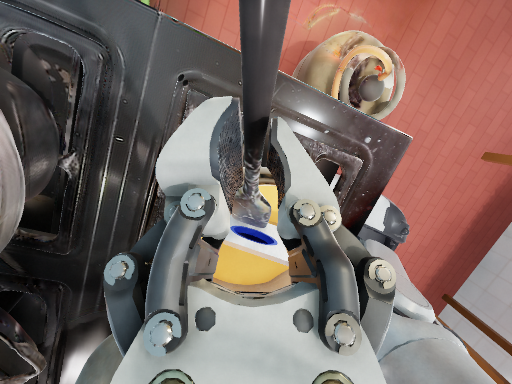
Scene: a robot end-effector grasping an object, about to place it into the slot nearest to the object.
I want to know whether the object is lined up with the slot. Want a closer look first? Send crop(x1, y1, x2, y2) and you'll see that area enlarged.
crop(170, 140, 300, 270)
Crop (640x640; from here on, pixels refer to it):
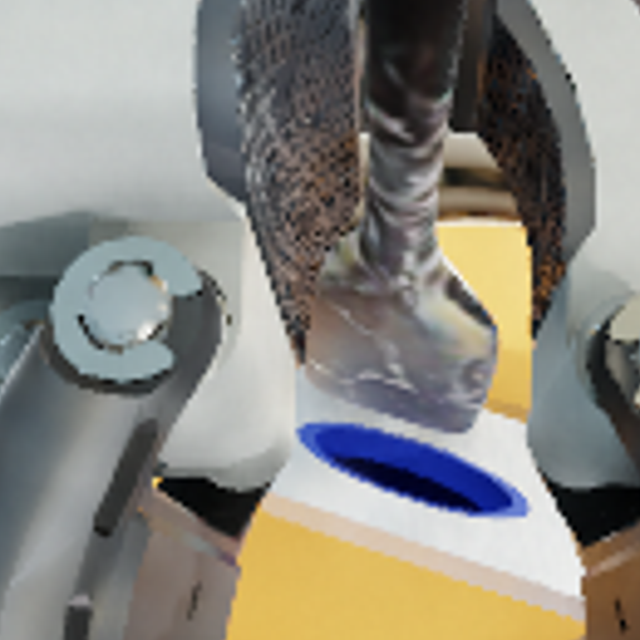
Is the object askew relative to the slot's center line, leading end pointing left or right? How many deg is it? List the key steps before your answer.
Leading end at (386, 415)
50 mm back along its center line: (393, 309)
If it were straight, that would be at (403, 358)
The difference has a component of 9.4 px left
At about 5.81 px/mm, that's 9.4 / 5.81 = 1.6 mm
Its rear end leans asin(1.6 / 50) = 2° that way, so its leading end points right
Answer: right, 2°
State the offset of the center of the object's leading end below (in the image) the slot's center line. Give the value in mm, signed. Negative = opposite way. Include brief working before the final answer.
Leading end at (386, 415), slot at (413, 470)
Gap along the axis ≈ 1.8 mm
Pushed straight in, it lands at (385, 417)
Its miss has a component of 52.5 px up in the image
Scale that way ≈ 4.67 px/mm
Offset = 52.5 / 4.67 = 11.2 mm
Answer: -11.2
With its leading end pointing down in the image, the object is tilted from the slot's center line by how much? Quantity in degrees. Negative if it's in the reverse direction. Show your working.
Leading end at (386, 415)
50 mm back along its center line: (393, 309)
If it were straight, that would be at (403, 358)
The difference has a component of 50.0 px up in the image
At about 5.63 px/mm, that's 50.0 / 5.63 = 8.9 mm
Its rear end leans asin(8.9 / 50) = 10° that way, so its leading end points down in the image
Answer: 10
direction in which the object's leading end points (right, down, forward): [-0.06, 0.50, 0.86]
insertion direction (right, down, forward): [-0.09, 0.34, 0.94]
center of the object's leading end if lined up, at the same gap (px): (414, 468)
